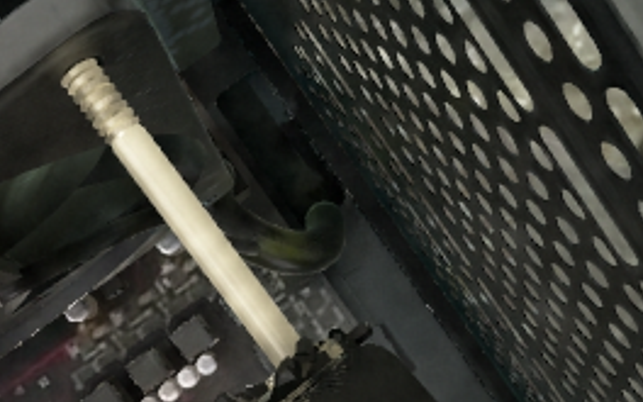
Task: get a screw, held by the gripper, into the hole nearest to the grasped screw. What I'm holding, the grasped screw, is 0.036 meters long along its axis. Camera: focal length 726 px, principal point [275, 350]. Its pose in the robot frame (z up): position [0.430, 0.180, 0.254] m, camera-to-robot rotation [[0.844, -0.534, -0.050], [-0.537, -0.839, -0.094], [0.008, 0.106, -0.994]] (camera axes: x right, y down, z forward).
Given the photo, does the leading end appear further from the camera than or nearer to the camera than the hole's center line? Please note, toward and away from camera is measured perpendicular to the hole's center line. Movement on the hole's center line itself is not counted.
nearer
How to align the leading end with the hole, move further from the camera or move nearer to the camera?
further
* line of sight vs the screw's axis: 70.3 degrees
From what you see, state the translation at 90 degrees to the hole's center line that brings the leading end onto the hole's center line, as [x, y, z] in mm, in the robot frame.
[0.2, 0.0, -2.9]
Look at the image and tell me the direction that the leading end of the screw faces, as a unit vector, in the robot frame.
[-0.07, 1.00, 0.01]
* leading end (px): [75, 68]
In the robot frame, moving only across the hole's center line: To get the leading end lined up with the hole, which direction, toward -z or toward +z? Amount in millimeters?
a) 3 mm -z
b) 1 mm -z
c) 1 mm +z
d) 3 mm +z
a
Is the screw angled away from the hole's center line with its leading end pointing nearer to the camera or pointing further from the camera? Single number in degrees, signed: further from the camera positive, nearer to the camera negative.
-0.5
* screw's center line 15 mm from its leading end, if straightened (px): [186, 220]
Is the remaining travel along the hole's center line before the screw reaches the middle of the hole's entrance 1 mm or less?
yes
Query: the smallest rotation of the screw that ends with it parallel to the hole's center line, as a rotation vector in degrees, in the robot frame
[-1, 0, -1]
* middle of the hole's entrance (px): [83, 72]
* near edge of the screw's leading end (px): [70, 61]
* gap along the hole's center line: 0 mm
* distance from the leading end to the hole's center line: 3 mm
